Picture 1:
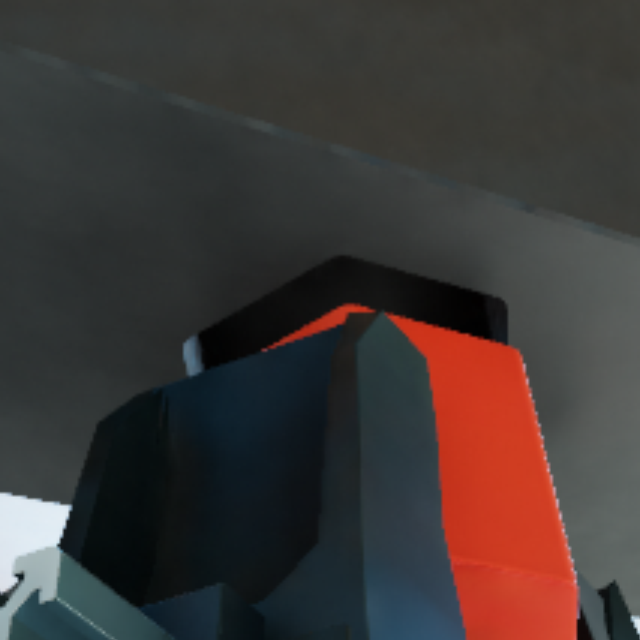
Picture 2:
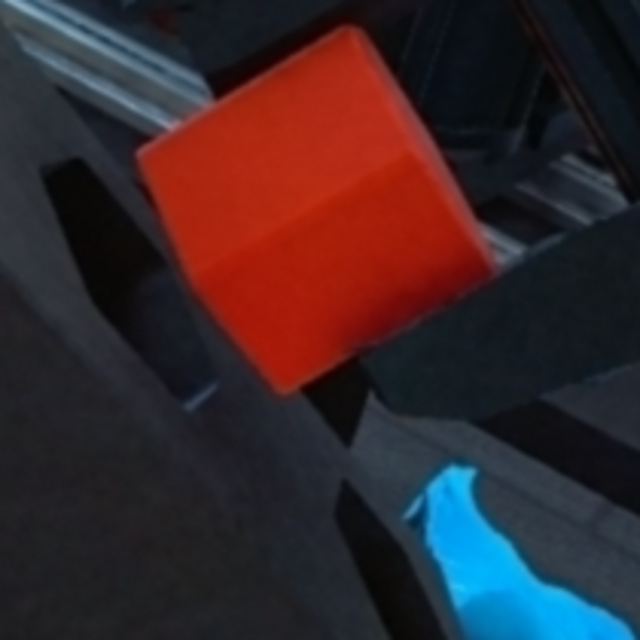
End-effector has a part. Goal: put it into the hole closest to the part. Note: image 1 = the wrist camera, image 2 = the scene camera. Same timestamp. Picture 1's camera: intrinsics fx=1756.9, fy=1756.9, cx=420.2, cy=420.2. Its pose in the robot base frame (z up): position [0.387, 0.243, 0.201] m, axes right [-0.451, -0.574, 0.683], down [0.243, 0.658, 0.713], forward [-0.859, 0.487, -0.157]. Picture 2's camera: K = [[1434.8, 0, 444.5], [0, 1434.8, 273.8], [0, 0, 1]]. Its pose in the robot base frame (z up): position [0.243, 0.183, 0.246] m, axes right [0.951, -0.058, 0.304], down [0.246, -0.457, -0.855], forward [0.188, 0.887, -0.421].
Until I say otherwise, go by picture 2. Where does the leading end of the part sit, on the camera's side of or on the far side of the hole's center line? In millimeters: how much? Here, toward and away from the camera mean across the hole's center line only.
2.3 mm to the camera's side

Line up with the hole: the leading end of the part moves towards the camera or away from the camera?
Away

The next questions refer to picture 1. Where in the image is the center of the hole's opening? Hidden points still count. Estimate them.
(354, 385)

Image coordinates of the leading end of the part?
(362, 435)

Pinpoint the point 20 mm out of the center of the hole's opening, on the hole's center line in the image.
(378, 549)

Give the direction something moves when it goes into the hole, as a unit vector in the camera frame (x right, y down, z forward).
[-0.13, -0.76, 0.64]

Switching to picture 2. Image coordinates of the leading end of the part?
(221, 264)

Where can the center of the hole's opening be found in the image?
(132, 278)

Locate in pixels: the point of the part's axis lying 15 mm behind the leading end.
(336, 196)

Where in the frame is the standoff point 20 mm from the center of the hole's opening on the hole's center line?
(282, 188)

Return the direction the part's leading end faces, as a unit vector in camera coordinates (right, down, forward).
[-0.86, 0.50, 0.10]

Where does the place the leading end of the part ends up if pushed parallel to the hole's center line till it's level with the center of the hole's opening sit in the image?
(146, 310)

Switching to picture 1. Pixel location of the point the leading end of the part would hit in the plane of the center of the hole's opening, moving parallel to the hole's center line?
(350, 355)

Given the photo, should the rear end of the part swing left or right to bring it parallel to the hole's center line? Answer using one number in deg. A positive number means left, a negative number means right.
0.4
